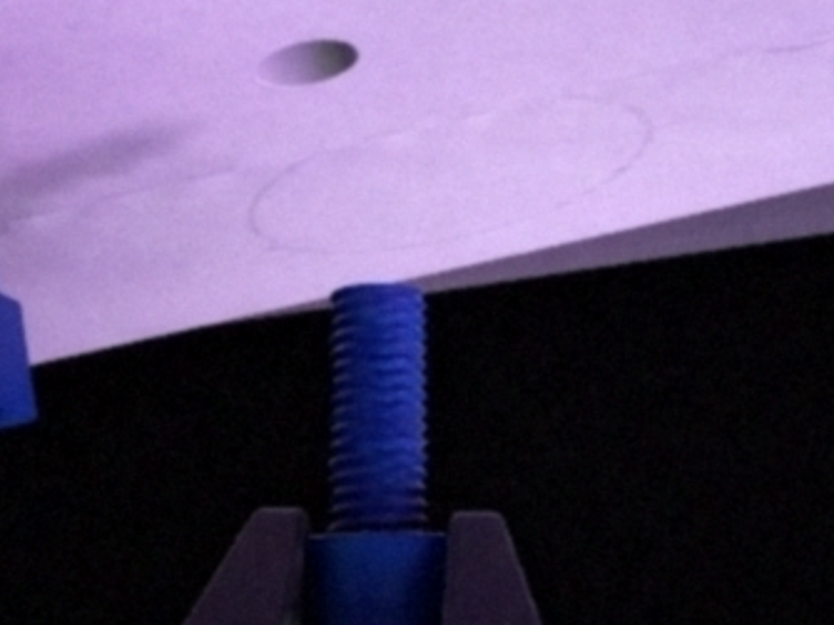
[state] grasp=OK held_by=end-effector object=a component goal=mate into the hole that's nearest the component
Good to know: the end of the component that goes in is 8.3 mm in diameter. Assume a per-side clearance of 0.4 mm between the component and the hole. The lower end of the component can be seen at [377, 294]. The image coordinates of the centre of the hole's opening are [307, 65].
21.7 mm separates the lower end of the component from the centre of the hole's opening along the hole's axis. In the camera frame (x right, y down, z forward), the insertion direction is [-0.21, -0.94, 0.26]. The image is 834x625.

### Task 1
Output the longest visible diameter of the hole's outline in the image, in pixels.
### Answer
102 px
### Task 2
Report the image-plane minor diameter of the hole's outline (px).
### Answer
42 px
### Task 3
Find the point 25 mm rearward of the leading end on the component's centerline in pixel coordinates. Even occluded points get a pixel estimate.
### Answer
[381, 598]
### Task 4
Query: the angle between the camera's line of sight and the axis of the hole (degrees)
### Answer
66°
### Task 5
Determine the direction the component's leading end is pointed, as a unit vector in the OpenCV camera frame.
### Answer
[-0.02, -0.97, 0.26]
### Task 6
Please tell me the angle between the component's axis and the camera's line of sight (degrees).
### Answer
76°
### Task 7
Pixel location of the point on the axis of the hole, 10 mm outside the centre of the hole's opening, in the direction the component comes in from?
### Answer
[329, 170]
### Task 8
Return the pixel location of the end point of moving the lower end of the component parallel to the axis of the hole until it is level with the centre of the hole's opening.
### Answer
[327, 62]
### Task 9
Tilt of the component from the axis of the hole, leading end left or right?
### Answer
Right
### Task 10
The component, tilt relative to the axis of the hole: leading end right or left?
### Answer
Right
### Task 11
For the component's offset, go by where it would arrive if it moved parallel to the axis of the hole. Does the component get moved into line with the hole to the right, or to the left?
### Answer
left
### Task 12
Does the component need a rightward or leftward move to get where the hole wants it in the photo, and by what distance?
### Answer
Leftward, 1.8 mm
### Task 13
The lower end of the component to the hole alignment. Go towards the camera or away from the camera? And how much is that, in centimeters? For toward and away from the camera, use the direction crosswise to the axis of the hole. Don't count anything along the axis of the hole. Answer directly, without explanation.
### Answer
Towards, 0.03 cm
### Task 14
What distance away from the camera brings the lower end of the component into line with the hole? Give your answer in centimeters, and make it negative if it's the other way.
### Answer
-0.03
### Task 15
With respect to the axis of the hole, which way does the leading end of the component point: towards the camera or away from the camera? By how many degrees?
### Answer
0°
